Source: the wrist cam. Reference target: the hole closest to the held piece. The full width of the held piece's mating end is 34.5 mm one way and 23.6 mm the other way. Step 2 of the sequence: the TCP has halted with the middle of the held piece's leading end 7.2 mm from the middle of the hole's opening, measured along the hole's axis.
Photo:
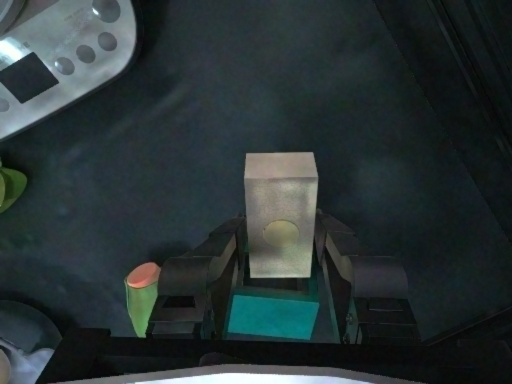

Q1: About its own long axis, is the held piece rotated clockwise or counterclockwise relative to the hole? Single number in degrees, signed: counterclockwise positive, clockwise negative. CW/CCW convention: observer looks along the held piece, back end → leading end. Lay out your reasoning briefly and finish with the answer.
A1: Across its leading end, its midline runs from [251, 262] to [308, 262]
Matched to the hole, that would run from [251, 261] to [308, 262]
So it's rolled about 2° counterclockwise
Answer: +2
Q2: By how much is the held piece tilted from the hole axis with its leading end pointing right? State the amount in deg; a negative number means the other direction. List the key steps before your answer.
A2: Leading end at [279, 262]
50 mm back along its center line: [280, 196]
If it were straight, that would be at [290, 196]
The difference has a component of 10.2 px left
At about 1.92 px/mm, that's 10.2 / 1.92 = 5.3 mm
Its back end leans asin(5.3 / 50) = 6° that way, so its leading end points right
Answer: +6
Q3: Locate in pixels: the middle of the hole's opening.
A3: [272, 272]
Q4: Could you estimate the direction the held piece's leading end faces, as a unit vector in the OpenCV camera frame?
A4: [0.03, 0.80, 0.60]
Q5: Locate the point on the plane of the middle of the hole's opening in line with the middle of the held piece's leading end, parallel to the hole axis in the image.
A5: [278, 270]
